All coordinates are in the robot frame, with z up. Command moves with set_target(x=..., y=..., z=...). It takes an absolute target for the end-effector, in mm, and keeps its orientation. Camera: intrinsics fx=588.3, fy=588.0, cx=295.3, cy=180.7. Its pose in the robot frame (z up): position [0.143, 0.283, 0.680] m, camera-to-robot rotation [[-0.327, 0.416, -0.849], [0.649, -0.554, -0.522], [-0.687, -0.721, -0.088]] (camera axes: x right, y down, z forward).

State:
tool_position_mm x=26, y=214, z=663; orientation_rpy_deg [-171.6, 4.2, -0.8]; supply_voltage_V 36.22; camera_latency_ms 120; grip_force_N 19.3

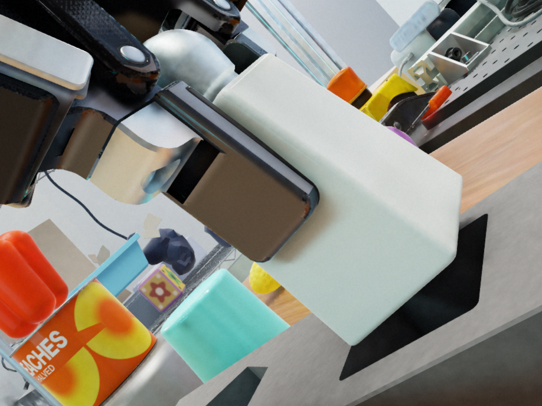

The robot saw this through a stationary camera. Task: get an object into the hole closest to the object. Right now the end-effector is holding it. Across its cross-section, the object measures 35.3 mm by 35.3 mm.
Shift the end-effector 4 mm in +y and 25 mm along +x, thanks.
set_target(x=51, y=218, z=663)
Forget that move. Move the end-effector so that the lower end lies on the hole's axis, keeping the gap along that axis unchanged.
set_target(x=34, y=213, z=663)
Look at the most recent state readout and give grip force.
19.3 N
